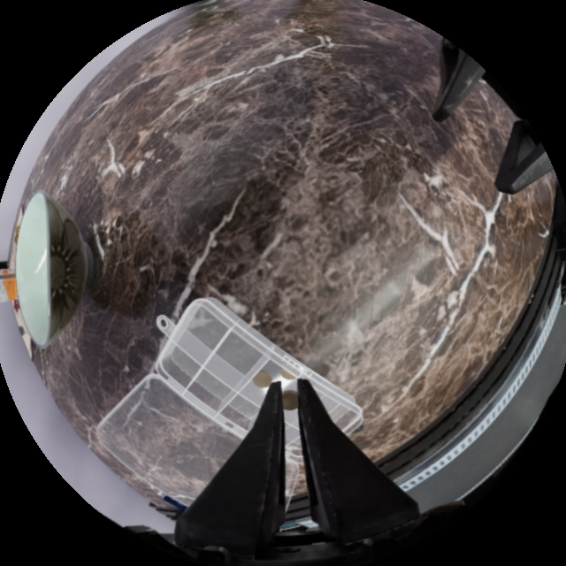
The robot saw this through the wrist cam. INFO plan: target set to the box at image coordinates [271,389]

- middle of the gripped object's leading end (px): (289, 397)
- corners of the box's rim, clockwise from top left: (269, 358), (306, 383), (272, 414), (238, 393)
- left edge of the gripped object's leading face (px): (278, 396)
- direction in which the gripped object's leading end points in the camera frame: [-0.01, -0.05, 1.00]
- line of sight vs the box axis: 36 degrees
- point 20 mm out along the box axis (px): (266, 412)
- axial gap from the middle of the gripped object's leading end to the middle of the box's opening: 3.4 mm
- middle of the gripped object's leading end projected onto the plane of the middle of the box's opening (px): (289, 393)
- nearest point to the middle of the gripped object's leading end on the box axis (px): (270, 392)
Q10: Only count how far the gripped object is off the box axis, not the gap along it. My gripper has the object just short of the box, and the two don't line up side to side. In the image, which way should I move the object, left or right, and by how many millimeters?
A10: Left, 10.3 mm
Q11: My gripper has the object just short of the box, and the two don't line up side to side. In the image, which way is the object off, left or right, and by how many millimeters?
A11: Right, 10.3 mm
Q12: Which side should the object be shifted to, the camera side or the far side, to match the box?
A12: The camera side, 1.6 mm.
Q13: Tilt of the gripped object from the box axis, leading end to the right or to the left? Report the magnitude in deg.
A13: left, 3 degrees
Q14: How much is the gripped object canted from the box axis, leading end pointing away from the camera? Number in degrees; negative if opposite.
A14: 2
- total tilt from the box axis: 4 degrees
